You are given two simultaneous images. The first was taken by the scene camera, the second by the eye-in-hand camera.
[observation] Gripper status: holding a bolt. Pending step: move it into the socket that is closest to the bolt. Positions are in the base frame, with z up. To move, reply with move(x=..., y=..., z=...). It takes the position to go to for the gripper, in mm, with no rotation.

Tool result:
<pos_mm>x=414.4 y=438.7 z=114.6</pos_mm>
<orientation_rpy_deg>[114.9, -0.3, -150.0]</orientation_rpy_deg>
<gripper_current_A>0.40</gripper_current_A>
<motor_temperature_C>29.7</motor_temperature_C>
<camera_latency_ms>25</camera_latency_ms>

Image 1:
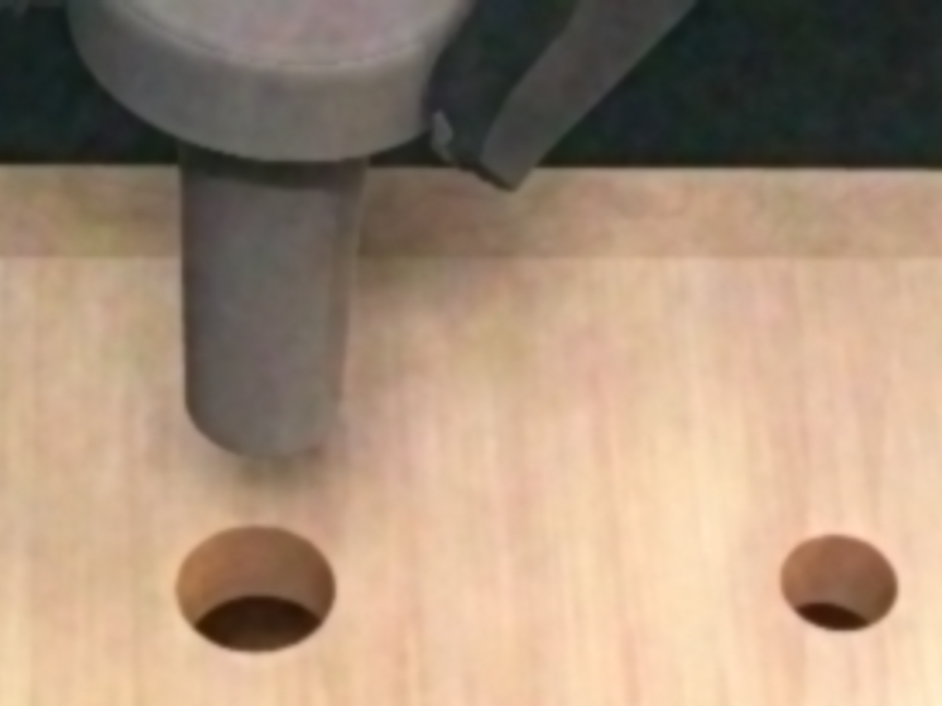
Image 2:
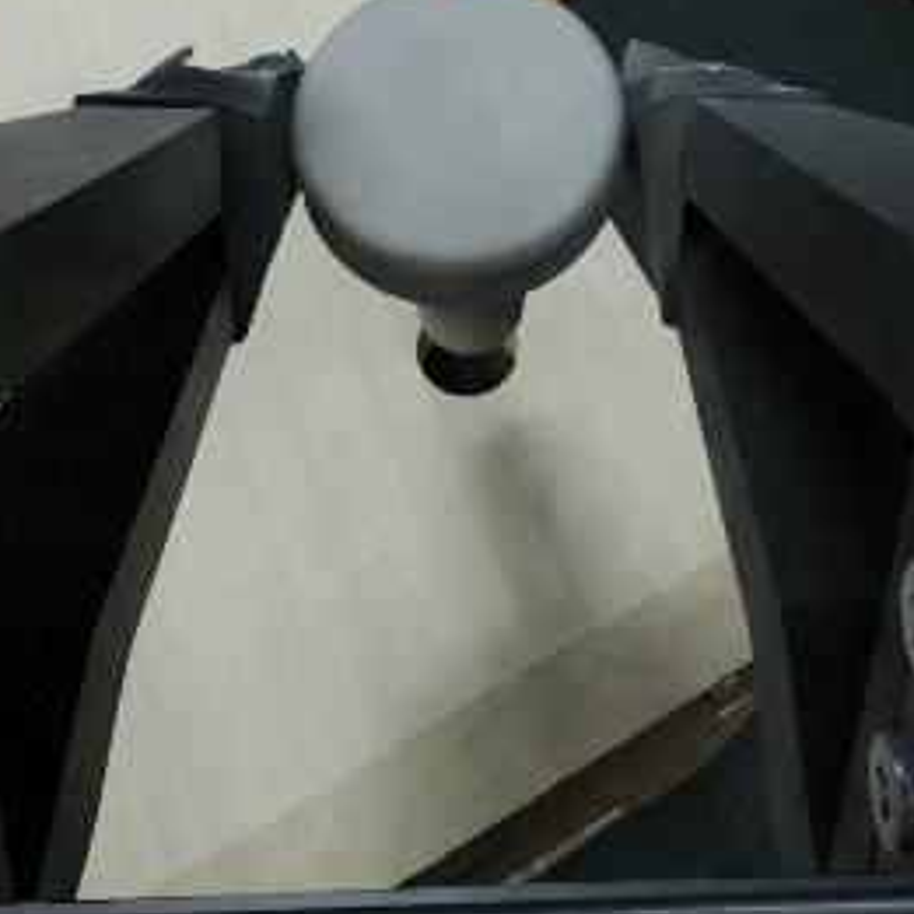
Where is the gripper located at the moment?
x=414.4 y=438.7 z=114.6
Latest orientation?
[114.9, -0.3, -150.0]
